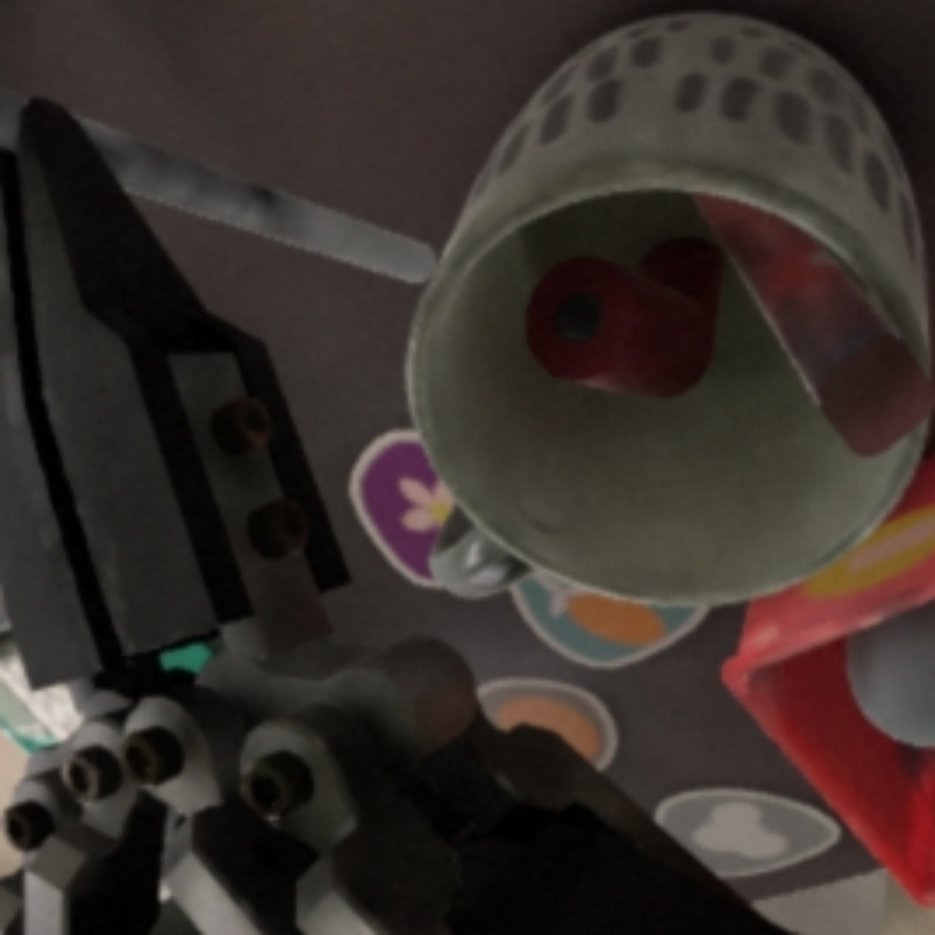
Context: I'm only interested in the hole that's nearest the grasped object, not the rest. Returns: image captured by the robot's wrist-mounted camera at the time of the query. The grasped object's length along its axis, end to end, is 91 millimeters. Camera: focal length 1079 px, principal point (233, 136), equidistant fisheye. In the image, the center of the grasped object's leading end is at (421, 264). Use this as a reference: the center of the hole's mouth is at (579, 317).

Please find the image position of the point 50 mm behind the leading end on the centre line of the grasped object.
(205, 189)
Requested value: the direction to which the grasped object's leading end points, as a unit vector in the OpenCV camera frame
[0.68, 0.28, 0.67]
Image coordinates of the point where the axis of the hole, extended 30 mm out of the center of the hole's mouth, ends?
(499, 292)
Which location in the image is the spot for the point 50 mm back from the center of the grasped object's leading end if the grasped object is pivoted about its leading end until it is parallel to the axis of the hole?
(202, 190)
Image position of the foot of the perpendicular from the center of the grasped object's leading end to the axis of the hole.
(467, 281)
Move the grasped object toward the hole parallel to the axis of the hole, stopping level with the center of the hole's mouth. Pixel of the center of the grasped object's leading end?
(538, 302)
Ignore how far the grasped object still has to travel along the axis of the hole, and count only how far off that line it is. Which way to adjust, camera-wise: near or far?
Near.
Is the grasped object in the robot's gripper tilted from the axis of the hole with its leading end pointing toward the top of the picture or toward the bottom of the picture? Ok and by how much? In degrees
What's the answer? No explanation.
0 deg
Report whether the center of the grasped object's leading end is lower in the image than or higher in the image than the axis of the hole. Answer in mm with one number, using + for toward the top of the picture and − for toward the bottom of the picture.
+0.3
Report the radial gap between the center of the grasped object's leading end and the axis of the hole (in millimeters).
9.6 mm
